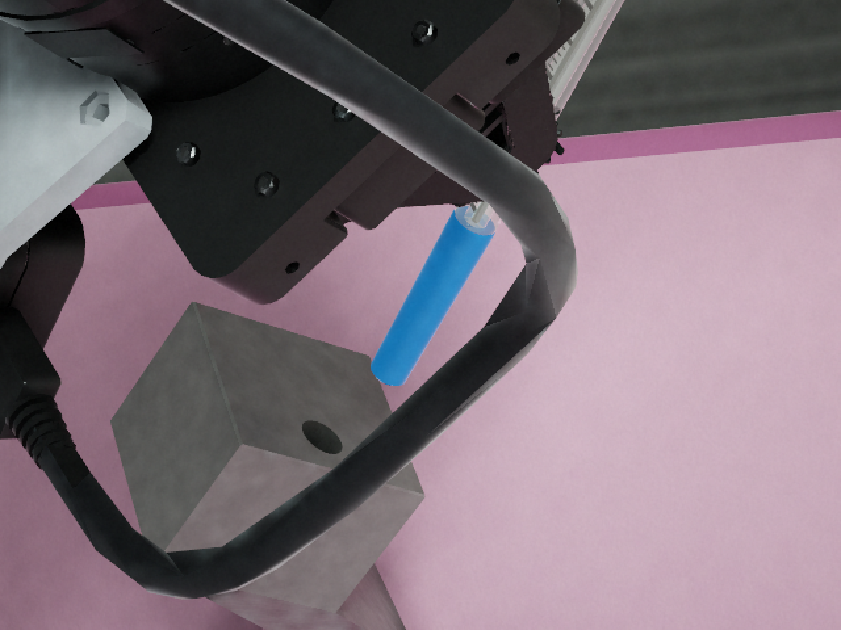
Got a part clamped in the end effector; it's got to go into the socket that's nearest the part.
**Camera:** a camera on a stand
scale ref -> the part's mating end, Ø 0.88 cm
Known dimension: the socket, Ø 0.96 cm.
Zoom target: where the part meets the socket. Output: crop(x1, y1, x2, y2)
crop(220, 220, 550, 550)
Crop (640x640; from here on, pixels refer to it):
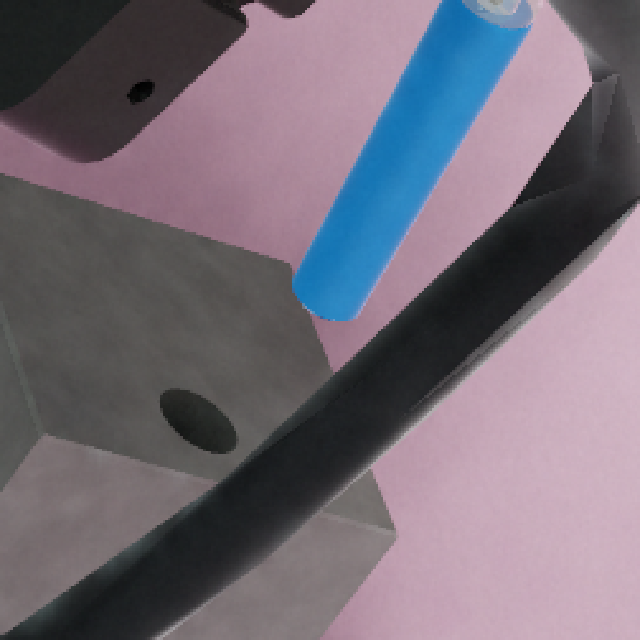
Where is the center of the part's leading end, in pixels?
(323, 300)
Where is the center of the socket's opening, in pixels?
(198, 421)
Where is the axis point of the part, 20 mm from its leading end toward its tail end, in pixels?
(404, 157)
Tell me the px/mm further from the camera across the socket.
4.7
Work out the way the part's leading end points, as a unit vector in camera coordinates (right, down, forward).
[-0.42, 0.73, 0.54]
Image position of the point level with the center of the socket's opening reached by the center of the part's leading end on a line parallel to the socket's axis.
(206, 458)
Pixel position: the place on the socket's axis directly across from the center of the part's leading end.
(314, 264)
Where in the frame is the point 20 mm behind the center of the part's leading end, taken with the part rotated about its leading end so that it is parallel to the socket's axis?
(427, 159)
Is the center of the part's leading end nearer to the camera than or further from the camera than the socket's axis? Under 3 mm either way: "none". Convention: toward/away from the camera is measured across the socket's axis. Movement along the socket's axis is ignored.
Nearer
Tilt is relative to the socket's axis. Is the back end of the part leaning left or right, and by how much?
Left, 6°
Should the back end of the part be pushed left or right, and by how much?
Right, 6°
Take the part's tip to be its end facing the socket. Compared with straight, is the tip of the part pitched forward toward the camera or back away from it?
The tip is pitched back away from the camera.
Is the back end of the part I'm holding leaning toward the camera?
Yes.
